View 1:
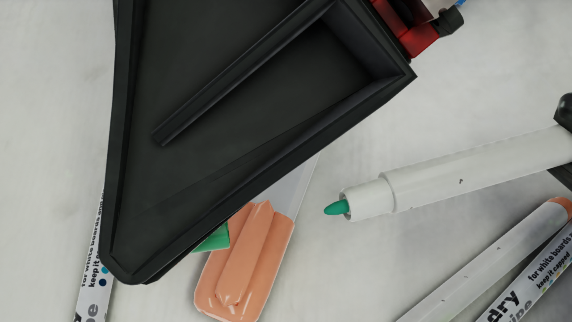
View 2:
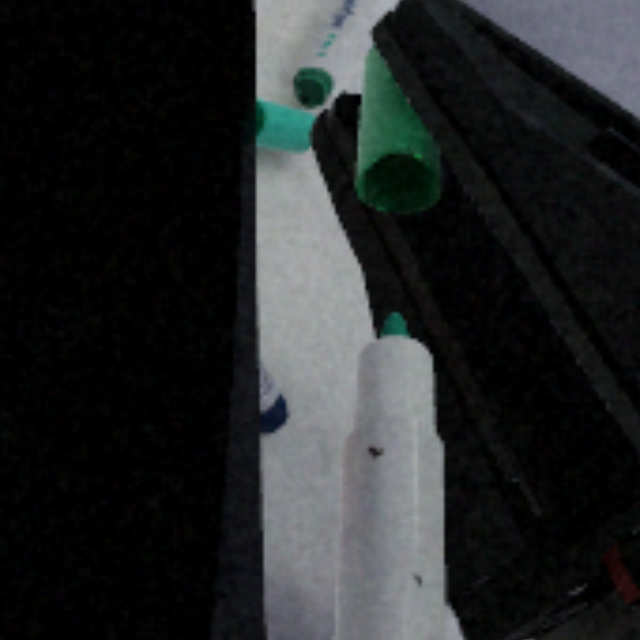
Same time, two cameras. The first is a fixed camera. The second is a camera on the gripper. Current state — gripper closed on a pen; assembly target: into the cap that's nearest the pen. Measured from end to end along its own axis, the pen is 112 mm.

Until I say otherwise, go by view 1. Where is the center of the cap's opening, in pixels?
x=227, y=226

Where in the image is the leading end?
x=323, y=211

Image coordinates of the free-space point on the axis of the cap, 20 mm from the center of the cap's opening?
x=303, y=215

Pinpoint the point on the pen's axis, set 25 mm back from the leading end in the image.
x=408, y=188

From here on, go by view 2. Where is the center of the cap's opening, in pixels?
x=399, y=183

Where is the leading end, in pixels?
x=395, y=313

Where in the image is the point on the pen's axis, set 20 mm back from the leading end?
x=393, y=454

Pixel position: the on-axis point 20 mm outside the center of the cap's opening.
x=396, y=281

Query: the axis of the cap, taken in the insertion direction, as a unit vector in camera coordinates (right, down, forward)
[0.00, -0.77, 0.63]

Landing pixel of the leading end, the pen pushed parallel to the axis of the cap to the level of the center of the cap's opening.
x=398, y=184

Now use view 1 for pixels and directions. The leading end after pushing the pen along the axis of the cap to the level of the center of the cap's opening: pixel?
x=227, y=225

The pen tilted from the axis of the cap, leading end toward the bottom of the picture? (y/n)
Yes

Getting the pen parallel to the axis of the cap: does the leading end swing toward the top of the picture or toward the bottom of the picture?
Up

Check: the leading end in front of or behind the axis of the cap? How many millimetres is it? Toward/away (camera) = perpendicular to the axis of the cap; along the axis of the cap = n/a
0.1 mm behind

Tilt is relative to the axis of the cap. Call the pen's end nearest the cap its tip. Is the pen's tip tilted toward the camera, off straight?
Yes.

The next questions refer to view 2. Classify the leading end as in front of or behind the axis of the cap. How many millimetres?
0.2 mm behind
